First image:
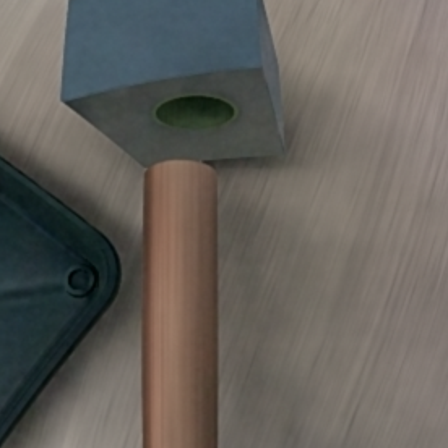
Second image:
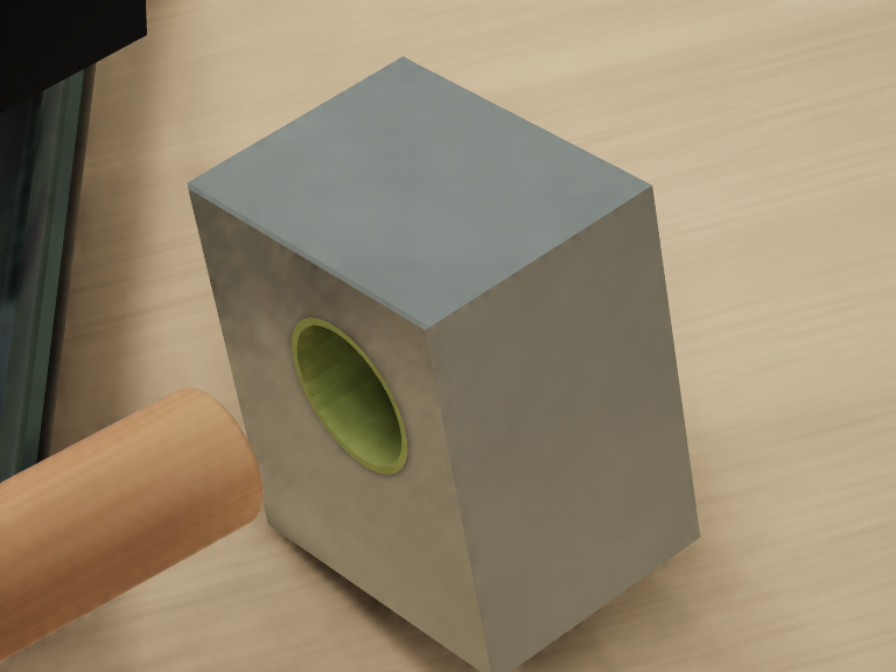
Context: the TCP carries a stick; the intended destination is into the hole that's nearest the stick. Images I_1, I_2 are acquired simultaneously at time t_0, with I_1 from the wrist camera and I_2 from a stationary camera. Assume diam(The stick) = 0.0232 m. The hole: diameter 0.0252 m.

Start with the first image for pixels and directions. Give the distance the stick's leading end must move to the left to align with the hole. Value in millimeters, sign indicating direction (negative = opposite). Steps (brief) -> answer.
Leading end at (180, 173), hole at (195, 113)
Gap along the axis ≈ 21.6 mm
Pushed straight in, it lands at (179, 115)
Its miss has a component of 15.6 px to the left
Scale that way ≈ 3.09 px/mm
Offset = 15.6 / 3.09 = 5.0 mm
Final answer: -5.0
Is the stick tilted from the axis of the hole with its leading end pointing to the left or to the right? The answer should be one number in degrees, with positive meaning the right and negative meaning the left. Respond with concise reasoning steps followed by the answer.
Leading end at (180, 173)
50 mm back along its center line: (179, 323)
If it were straight, that would be at (183, 324)
The difference has a component of 3.5 px to the left
At about 3.25 px/mm, that's 3.5 / 3.25 = 1.1 mm
Its back end leans asin(1.1 / 50) = 1° that way, so its leading end points to the right
Final answer: +1
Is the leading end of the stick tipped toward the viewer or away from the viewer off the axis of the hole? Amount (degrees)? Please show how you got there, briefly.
If it were straight, the stick would be seen about 70° from end-on
It's seen about 65° from end-on
Its back end leans 70 - 65 = 5° toward the viewer, so its leading end points away from the viewer
Final answer: 5° away
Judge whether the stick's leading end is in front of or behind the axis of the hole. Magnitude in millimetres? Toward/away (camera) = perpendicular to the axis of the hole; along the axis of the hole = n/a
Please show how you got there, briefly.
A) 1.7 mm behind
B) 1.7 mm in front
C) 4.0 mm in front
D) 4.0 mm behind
The first image: leading end at (180, 173), hole at (195, 113)
The second image: leading end at (220, 453), hole at (348, 396)
Let g be the gap along the axis, d the offset away from the first image's camera, and s the offset to the right in the first image
s ≈ -5.0 mm
In the first image it looks 19.9 mm out along the axis: 0.89 g + 0.45 d + 0.01 s = 19.9
In the second image it looks -3.3 mm across the axis (down is positive): 0.54 d + 0.84 s = -3.3
Solving: g = 21.6 mm, d = 1.7 mm
Final answer: A
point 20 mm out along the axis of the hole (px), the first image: (196, 166)
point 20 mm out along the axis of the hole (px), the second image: (248, 460)
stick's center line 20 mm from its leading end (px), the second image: (115, 509)
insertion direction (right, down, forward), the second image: [0.75, -0.48, 0.45]
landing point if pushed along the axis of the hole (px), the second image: (328, 384)
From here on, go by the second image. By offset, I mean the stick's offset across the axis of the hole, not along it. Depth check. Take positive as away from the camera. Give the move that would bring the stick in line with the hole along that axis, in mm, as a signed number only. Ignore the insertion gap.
-4.1
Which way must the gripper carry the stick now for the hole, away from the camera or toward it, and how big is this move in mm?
Toward the camera, 4.1 mm.
